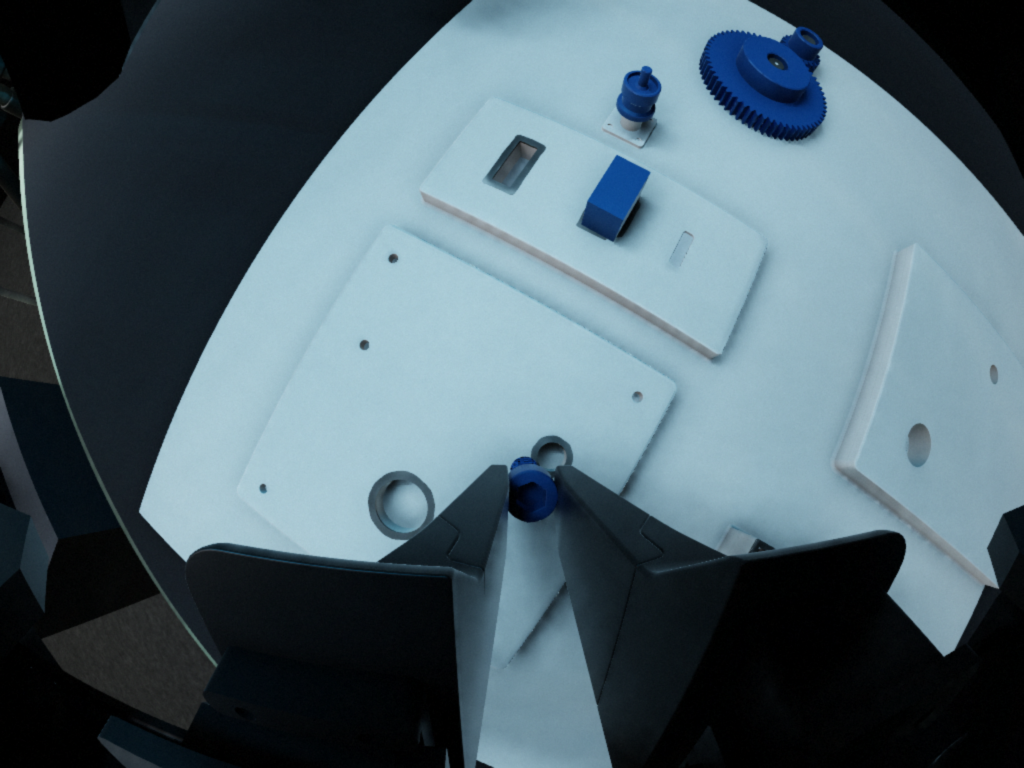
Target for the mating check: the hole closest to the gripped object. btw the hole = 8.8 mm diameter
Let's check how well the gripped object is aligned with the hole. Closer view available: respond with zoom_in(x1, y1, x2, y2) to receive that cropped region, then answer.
zoom_in(480, 410, 600, 530)
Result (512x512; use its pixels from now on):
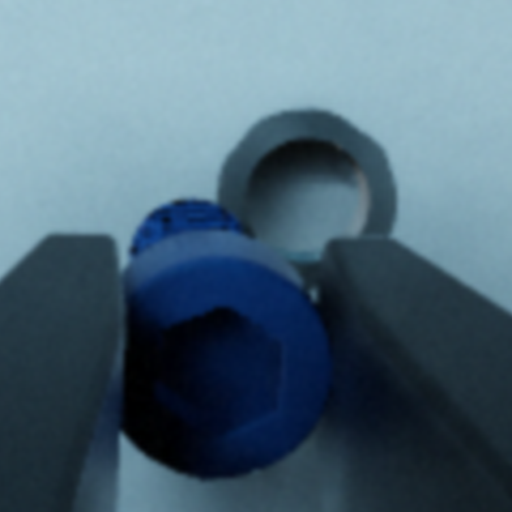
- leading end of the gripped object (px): x=189, y=255
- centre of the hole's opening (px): x=307, y=200
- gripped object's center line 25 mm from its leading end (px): x=216, y=347
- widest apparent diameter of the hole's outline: 126 px
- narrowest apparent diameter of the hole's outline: 123 px
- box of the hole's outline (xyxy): [245, 139, 369, 262]
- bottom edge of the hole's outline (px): x=307, y=263
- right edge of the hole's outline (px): x=370, y=200
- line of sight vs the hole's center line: 4.6°
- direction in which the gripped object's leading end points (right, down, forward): [-0.03, -0.02, 1.00]

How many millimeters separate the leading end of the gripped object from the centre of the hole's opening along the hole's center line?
Can't tell exactly from nearly end-on: probably 0 to 8 mm. A side view would settle it.
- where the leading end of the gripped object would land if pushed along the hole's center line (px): x=189, y=251
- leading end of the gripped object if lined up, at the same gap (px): x=309, y=203
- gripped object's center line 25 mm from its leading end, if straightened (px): x=185, y=295

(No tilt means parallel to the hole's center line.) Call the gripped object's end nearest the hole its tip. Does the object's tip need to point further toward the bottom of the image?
Yes

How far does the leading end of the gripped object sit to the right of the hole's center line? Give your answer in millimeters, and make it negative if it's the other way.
-8

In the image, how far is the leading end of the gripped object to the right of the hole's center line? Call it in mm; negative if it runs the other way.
-8

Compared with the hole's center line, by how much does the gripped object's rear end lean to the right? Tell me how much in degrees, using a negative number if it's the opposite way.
3.9

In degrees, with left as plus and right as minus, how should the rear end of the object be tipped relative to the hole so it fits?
+3.9°

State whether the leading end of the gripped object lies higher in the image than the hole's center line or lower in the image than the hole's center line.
lower
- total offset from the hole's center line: 9 mm
